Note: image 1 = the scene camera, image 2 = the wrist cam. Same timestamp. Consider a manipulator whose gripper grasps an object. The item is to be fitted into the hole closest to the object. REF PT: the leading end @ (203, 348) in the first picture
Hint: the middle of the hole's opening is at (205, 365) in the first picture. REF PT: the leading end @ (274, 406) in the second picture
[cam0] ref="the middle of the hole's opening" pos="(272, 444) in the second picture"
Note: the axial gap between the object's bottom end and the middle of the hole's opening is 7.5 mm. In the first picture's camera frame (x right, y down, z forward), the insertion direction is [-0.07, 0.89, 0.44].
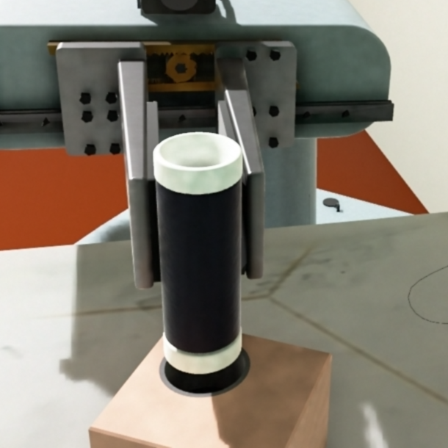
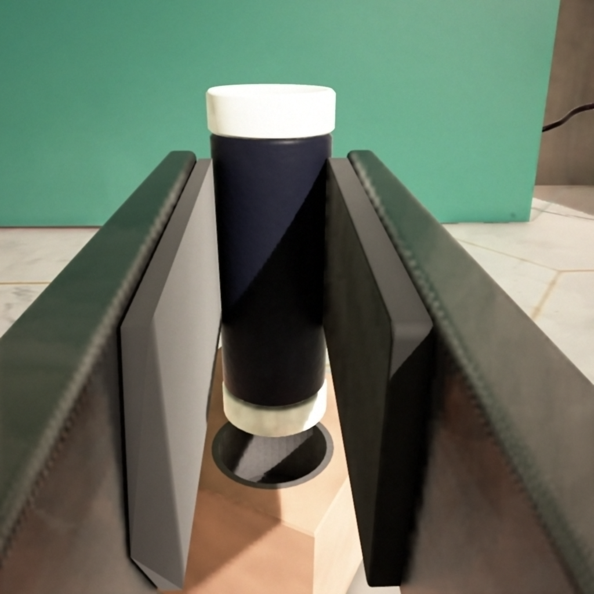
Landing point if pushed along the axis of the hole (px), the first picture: (204, 371)

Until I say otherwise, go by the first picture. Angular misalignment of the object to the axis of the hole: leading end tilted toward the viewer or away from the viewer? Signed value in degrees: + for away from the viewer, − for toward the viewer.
1
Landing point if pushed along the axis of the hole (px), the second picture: (275, 437)
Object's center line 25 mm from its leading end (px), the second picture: (273, 285)

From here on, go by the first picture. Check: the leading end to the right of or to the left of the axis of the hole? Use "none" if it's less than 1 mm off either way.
none

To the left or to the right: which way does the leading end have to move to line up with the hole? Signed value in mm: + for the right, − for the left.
0
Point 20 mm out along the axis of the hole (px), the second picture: (272, 355)

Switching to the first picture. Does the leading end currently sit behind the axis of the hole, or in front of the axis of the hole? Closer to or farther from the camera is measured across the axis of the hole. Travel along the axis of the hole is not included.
In front

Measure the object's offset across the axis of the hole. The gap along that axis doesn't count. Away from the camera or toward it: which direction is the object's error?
Toward the camera.
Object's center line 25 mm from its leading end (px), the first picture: (201, 268)
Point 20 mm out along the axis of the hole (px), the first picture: (203, 303)
